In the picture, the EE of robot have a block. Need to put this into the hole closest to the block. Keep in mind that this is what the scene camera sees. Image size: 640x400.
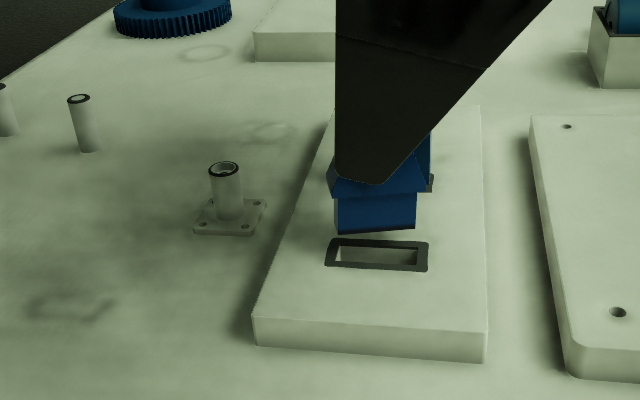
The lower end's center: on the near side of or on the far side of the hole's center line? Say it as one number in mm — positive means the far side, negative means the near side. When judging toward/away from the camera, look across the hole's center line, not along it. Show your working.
Lower end at (374,225), hole at (376,254)
Gap along the axis ≈ 7.0 mm
Pushed straight in, it lands at (374,249)
Its miss has a component of 4.3 px to the far side
Scale that way ≈ 2.41 px/mm
Offset = 4.3 / 2.41 = 1.8 mm
=> 1.8
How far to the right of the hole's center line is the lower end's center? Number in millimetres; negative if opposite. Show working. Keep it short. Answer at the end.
Lower end at (374,225), hole at (376,254)
Gap along the axis ≈ 7.0 mm
Pushed straight in, it lands at (374,249)
Its miss has a component of 1.8 px left
Scale that way ≈ 4.21 px/mm
Offset = 1.8 / 4.21 = 0.4 mm
=> -0.4
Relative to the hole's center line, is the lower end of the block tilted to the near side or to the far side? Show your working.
If it were straight, the block would be seen about 57° from end-on
It's seen about 60° from end-on
Its upper end leans 60 - 57 = 3° to the far side, so its lower end points to the near side
=> Near side
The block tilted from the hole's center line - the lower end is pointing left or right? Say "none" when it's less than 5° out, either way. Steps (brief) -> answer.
Lower end at (374,225)
10 mm back along its center line: (375,186)
If it were straight, that would be at (373,187)
The difference has a component of 1.9 px right
At about 4.42 px/mm, that's 1.9 / 4.42 = 0.4 mm
Its upper end leans asin(0.4 / 10) = 2° that way, so its lower end points left
=> none
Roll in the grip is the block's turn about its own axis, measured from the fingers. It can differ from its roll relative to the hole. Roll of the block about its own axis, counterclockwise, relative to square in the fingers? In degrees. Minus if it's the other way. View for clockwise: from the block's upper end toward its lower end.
13
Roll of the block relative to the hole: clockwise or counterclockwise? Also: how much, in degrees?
Counterclockwise, 18°
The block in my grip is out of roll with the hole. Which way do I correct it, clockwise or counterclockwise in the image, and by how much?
Clockwise, by 18°.
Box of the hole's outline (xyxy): [334, 243, 418, 265]
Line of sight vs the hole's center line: 55°
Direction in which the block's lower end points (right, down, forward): [0.02, 0.89, 0.47]
